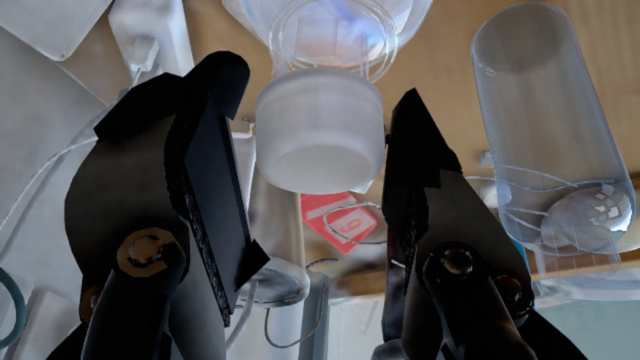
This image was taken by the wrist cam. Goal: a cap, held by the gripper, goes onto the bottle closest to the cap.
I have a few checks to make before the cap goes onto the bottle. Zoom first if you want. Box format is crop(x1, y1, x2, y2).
crop(200, 30, 410, 240)
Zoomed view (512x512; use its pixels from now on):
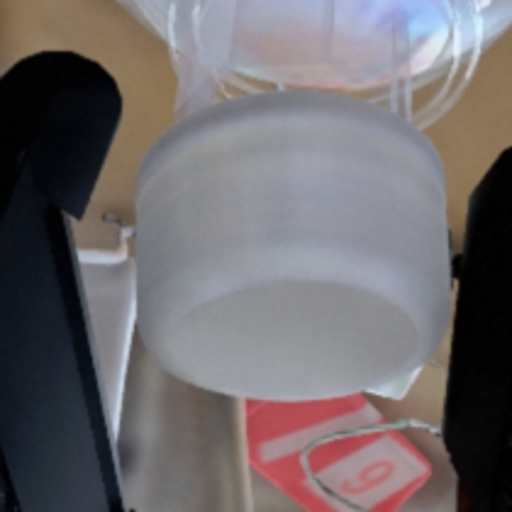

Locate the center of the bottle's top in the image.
[293, 142]

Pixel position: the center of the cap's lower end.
[290, 184]

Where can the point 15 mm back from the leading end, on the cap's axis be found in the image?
[293, 320]

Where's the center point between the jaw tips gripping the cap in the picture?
[290, 218]

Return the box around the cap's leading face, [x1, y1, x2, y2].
[136, 88, 444, 261]

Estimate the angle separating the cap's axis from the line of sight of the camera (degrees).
56°

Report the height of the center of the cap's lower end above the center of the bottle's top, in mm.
5.8 mm

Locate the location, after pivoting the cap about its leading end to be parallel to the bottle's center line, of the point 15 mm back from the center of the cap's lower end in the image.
[280, 304]

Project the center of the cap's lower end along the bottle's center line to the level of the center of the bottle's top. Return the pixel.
[294, 142]

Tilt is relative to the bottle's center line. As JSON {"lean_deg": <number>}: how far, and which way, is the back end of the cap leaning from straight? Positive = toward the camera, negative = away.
{"lean_deg": -9}

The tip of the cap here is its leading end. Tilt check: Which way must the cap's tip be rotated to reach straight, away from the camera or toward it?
The tip must be rotated 9° away from the camera.

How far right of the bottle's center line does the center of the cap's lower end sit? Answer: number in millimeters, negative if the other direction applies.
0.1

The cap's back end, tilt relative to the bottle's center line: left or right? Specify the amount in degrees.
right, 5°

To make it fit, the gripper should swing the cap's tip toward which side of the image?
Right

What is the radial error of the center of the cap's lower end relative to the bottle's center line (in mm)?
0.1 mm
